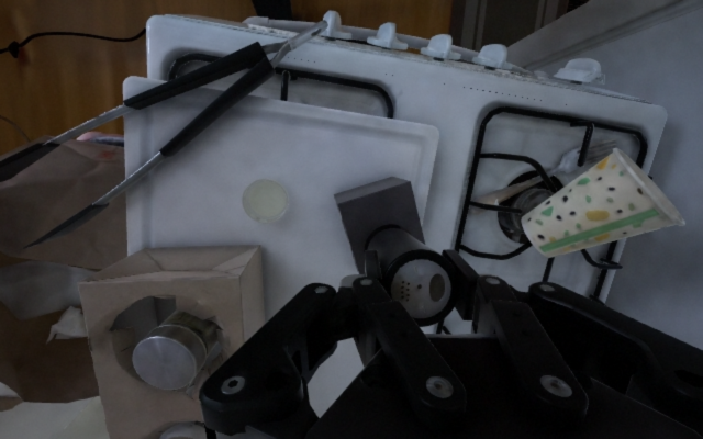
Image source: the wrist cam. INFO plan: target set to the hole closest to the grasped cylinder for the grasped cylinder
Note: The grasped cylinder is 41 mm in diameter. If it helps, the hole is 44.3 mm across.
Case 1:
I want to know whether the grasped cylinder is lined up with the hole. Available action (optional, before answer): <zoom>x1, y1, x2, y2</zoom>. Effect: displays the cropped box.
<zoom>320, 200, 500, 380</zoom>
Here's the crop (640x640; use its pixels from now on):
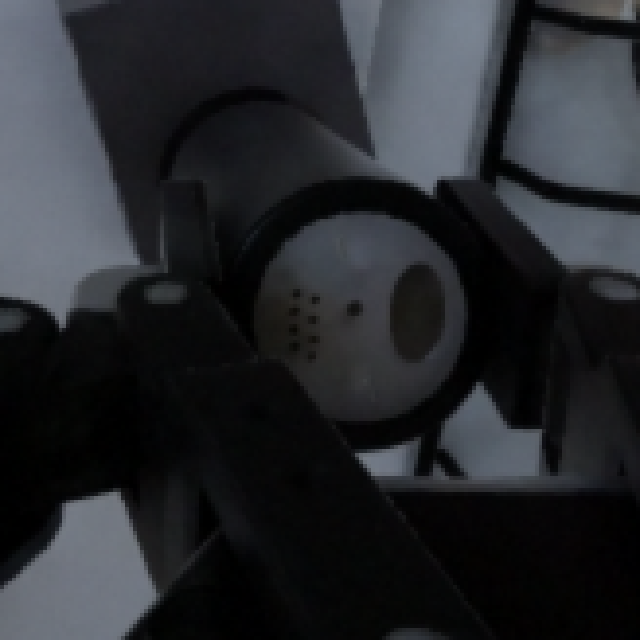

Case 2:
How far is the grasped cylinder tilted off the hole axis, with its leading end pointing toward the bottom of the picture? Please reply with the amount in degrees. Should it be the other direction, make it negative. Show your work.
Leading end at [259, 191]
50 mm back along its center line: [298, 246]
If it were straight, that would be at [333, 287]
The difference has a component of 40.7 px toward the top of the picture
At about 5.31 px/mm, that's 40.7 / 5.31 = 7.7 mm
Its back end leans asin(7.7 / 50) = 9° that way, so its leading end points toward the bottom of the picture
So: +9

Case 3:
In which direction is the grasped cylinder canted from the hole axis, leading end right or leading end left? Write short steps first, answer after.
Leading end at [259, 191]
50 mm back along its center line: [298, 246]
If it were straight, that would be at [333, 287]
The difference has a component of 35.3 px left
At about 5.52 px/mm, that's 35.3 / 5.52 = 6.4 mm
Its back end leans asin(6.4 / 50) = 7° that way, so its leading end points right
So: right
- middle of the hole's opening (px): [249, 177]
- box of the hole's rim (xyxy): [158, 87, 338, 264]
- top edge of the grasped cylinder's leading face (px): [260, 100]
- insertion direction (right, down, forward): [-0.12, -0.22, 0.97]
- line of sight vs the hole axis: 24°
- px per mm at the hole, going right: 4.1
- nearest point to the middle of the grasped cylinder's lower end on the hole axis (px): [265, 197]
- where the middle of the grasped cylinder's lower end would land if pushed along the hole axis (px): [243, 171]
